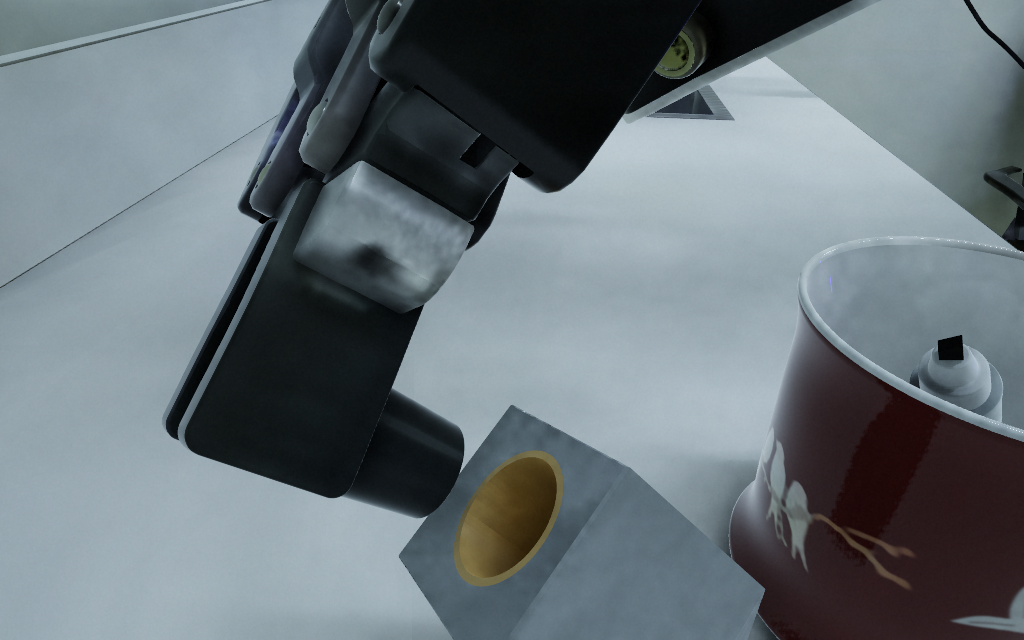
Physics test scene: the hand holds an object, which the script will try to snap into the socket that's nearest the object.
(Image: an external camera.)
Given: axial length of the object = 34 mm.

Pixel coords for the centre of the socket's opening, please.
(506, 514)

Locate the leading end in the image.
(434, 469)

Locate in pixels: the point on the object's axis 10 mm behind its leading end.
(385, 449)

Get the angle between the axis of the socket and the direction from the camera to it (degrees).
54 degrees

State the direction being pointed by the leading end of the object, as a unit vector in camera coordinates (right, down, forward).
[0.74, 0.45, 0.50]

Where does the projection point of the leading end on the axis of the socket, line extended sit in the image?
(449, 472)

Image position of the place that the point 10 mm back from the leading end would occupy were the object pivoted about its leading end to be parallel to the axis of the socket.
(391, 438)

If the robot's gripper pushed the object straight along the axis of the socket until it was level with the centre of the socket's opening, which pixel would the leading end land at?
(490, 510)

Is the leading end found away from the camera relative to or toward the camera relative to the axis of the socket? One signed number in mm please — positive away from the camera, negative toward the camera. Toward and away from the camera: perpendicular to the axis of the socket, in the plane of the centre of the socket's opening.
4.5

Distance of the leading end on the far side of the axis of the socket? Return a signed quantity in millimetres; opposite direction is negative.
4.5

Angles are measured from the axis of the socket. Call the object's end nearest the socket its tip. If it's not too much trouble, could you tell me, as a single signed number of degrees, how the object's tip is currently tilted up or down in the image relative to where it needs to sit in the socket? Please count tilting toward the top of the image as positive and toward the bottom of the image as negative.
+11°

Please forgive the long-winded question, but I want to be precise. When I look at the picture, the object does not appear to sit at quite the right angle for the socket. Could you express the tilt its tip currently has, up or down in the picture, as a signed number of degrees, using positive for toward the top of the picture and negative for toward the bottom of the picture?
+11°
